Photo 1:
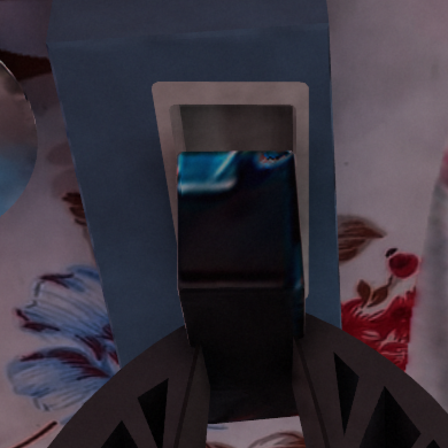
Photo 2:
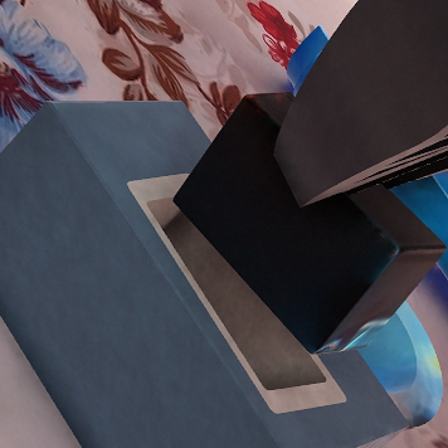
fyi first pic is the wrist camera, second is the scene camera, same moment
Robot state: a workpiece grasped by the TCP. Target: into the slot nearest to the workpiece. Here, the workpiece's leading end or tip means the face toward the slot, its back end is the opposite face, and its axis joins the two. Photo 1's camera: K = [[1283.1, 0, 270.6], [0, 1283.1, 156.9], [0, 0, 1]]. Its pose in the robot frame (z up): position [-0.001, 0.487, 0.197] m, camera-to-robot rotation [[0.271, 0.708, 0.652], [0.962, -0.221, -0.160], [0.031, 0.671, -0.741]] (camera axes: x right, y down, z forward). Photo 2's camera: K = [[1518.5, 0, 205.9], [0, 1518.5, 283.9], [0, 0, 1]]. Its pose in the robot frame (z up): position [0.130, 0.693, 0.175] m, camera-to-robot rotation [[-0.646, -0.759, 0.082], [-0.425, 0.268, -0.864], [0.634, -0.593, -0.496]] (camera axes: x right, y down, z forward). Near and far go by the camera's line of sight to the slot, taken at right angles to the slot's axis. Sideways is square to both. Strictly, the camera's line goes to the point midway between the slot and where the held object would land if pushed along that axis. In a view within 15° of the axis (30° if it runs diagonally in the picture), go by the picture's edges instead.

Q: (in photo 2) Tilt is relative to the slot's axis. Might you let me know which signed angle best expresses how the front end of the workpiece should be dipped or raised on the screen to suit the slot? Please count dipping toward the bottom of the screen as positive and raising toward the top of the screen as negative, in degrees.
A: -9°
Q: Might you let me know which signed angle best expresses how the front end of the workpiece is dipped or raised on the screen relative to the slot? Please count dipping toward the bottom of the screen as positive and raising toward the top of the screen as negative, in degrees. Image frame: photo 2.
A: +9°
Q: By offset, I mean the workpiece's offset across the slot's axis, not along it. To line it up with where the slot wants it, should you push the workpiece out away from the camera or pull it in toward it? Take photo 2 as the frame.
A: Push out
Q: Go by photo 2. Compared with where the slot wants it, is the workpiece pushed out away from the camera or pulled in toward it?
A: Pulled in
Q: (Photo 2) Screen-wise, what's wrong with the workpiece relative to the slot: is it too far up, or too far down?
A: It's too far down on the screen.
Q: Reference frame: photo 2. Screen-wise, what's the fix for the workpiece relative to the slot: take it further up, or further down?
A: Take it further up on the screen.
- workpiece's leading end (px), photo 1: x=244, y=224
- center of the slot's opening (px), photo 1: x=242, y=200
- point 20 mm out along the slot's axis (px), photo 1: x=244, y=286
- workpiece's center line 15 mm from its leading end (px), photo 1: x=248, y=300
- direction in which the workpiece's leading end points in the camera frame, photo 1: [-0.05, -0.78, 0.62]
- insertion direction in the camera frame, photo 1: [-0.03, -0.67, 0.74]
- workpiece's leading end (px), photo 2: x=263, y=274
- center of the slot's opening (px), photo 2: x=233, y=291
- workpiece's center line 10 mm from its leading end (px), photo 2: x=293, y=234
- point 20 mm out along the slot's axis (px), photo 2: x=304, y=225
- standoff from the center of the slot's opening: 7.6 mm
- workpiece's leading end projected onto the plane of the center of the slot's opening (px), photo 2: x=237, y=298
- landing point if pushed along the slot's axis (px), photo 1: x=244, y=193
